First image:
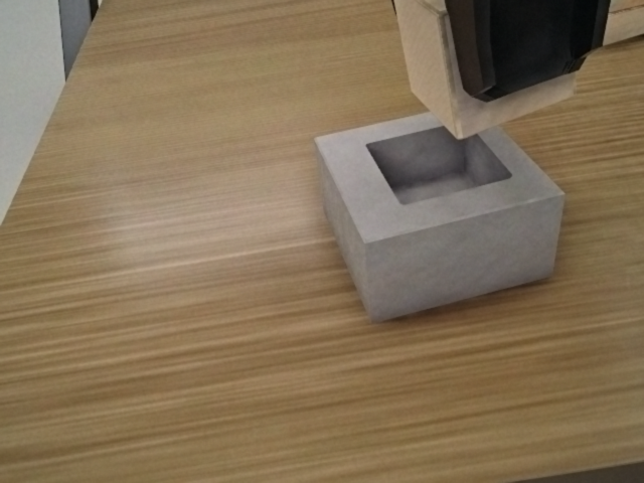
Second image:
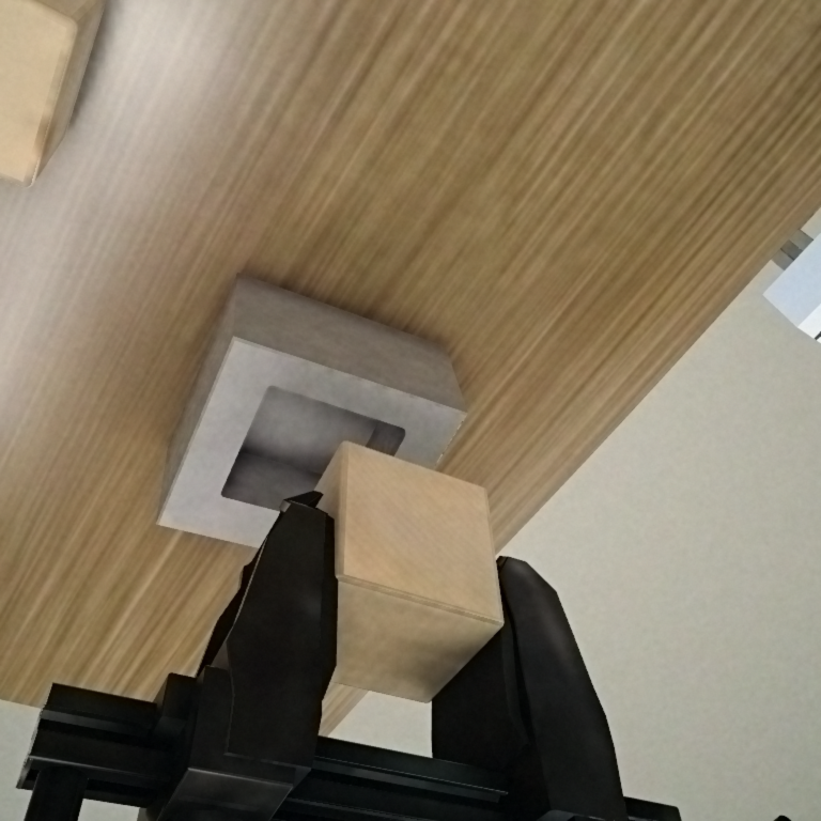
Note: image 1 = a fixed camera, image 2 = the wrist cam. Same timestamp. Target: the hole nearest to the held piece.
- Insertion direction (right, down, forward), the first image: [0.11, 0.77, 0.63]
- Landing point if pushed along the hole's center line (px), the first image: (484, 170)
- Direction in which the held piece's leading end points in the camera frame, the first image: [0.26, 0.75, 0.60]
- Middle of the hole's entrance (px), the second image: (313, 462)
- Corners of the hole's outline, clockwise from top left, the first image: (364, 143), (465, 120), (517, 177), (401, 205)

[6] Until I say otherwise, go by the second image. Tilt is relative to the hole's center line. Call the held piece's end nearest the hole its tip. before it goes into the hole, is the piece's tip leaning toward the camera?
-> yes

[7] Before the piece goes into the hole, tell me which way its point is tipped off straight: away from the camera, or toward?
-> Toward
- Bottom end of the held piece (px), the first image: (489, 93)
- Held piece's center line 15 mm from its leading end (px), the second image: (386, 574)
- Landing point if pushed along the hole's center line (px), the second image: (373, 442)

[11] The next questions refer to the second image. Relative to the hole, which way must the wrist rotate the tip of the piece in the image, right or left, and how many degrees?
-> Left, 7 degrees
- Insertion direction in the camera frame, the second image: [-0.14, -0.58, 0.80]
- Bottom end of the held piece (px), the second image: (386, 512)
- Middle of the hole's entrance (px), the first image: (436, 159)
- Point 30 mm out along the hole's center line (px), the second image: (321, 562)

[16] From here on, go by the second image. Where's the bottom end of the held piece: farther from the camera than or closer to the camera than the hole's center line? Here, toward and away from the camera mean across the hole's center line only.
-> Closer

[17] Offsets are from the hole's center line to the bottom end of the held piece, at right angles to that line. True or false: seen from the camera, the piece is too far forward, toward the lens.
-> True
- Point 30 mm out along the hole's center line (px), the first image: (436, 57)

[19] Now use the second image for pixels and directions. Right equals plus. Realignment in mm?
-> -13.6 mm

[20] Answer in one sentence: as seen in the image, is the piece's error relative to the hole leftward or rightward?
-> Its error is rightward.
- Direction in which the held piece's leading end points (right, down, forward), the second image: [-0.03, -0.67, 0.75]

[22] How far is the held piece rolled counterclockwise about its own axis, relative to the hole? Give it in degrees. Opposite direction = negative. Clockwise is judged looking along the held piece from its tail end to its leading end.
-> 1
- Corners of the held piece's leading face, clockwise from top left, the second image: (343, 438), (492, 486), (421, 574), (284, 536)
